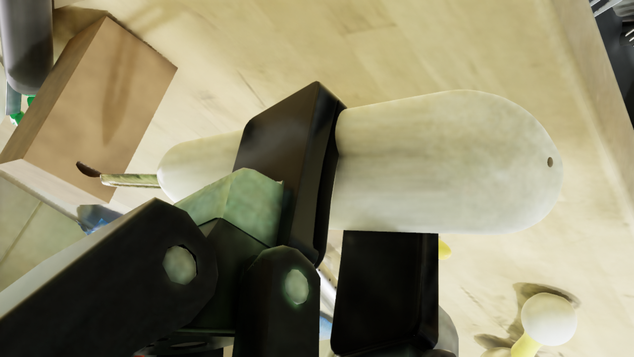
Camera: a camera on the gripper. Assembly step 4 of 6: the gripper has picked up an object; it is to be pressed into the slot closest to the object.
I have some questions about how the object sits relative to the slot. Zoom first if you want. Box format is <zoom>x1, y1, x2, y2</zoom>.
<zoom>60, 120, 160, 220</zoom>
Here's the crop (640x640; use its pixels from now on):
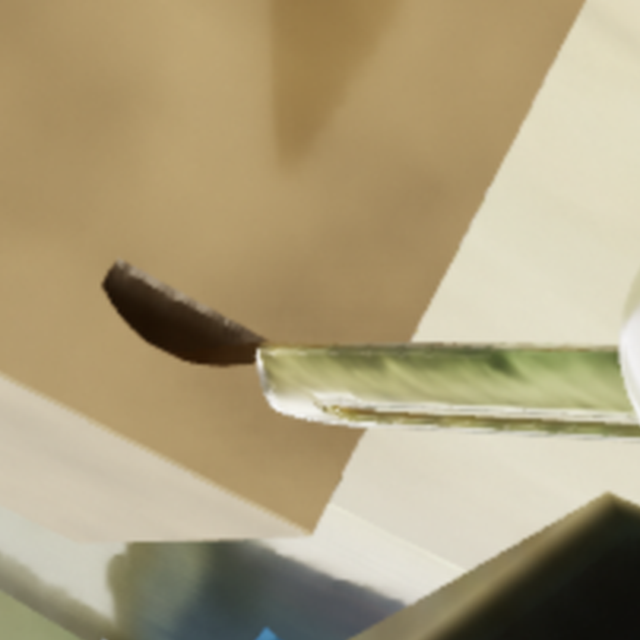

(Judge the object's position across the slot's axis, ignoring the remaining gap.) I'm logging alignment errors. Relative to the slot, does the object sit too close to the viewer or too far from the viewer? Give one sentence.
It sits too far from the viewer.

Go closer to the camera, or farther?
Closer.

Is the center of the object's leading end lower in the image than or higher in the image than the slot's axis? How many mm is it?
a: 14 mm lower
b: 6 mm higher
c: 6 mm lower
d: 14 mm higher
c

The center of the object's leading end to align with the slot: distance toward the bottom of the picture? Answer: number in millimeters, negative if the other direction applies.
-6

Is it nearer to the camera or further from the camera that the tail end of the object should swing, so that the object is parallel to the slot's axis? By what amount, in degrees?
0°
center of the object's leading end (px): (280, 405)
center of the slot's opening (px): (179, 325)
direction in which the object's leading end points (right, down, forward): [-0.66, 0.03, 0.75]
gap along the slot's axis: 8 mm
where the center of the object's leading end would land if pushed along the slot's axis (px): (229, 410)
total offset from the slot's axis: 6 mm
